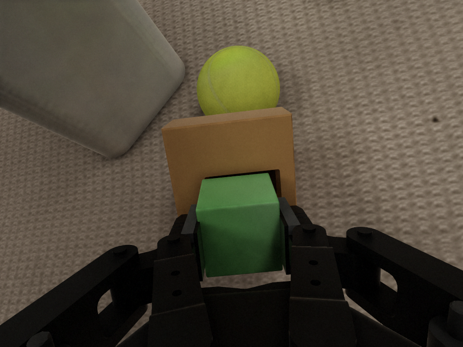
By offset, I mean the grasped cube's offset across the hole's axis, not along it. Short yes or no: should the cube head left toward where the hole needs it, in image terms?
No
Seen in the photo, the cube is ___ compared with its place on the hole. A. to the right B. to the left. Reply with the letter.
B
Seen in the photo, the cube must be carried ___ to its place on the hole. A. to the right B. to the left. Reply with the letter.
A
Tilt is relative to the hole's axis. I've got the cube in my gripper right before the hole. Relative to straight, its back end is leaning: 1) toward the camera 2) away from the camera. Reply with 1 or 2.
2
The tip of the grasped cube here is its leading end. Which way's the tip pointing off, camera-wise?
Toward the camera.
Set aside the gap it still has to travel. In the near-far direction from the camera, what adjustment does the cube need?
Move it farther from the camera.
